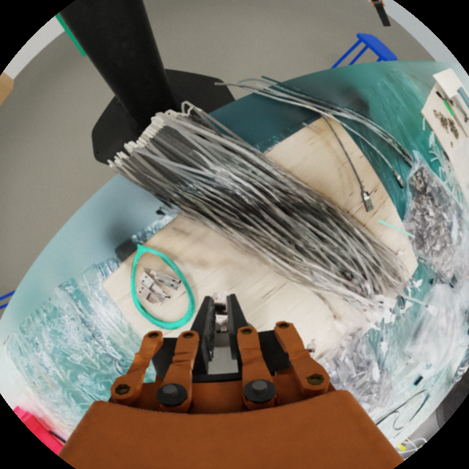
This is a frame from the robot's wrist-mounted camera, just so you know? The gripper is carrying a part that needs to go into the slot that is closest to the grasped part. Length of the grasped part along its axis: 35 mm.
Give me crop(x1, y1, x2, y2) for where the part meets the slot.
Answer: crop(170, 260, 270, 360)
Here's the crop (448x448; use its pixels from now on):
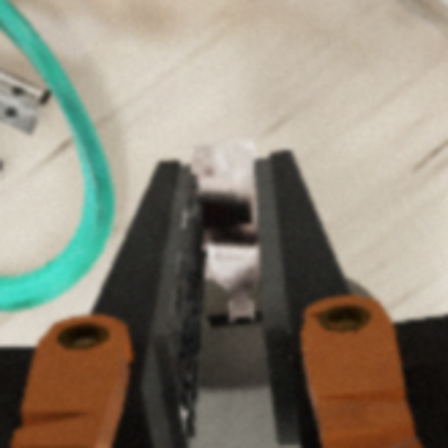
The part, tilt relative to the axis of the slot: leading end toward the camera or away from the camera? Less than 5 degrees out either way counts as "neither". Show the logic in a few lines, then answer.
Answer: If it were straight, the part would be seen about 63° from end-on
It's seen about 77° from end-on
Its tail end leans 77 - 63 = 14° away from the camera, so its leading end points toward the camera
=> toward
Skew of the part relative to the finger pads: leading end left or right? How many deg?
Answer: 1 degree right
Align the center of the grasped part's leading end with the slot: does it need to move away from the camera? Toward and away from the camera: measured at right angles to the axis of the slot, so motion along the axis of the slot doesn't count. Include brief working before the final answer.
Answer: Leading end at [242, 318], slot at [240, 318]
Gap along the axis ≈ 1.9 mm
Pushed straight in, it lands at [243, 327]
Its miss has a component of 8.8 px toward the camera
Scale that way ≈ 2.23 px/mm
Offset = 8.8 / 2.23 = 3.9 mm
=> yes
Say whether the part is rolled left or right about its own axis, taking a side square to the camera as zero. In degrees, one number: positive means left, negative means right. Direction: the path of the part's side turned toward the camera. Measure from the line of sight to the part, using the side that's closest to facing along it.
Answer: +3
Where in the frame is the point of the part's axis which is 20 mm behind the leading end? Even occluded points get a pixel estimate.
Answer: [231, 219]
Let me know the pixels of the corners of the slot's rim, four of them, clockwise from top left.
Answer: [207, 315], [273, 309], [274, 322], [206, 327]
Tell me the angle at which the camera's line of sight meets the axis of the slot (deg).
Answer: 63
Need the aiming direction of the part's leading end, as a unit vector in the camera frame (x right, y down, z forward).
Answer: [0.11, 0.96, -0.26]
